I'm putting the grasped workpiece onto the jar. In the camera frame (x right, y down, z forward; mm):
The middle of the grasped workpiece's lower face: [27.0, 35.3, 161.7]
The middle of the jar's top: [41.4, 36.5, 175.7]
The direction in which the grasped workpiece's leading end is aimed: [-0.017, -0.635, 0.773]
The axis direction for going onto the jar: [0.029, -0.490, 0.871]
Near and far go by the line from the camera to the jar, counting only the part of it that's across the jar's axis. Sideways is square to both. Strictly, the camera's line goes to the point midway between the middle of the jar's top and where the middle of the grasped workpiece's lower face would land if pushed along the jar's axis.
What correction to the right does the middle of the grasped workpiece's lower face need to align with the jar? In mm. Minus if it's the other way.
11.5
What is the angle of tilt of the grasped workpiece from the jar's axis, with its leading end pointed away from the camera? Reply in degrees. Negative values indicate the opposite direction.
-10.4
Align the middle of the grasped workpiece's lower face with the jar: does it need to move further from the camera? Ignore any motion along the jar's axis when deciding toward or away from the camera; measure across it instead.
Yes
